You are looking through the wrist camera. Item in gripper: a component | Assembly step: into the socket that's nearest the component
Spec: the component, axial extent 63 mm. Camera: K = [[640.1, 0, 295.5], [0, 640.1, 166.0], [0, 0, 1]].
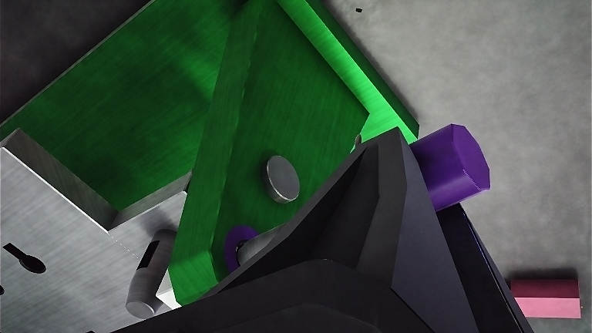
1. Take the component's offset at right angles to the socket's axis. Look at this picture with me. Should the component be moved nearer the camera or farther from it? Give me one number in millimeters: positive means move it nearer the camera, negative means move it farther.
-4.7 mm
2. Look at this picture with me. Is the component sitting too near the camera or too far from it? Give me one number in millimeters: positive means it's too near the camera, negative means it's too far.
+4.7 mm
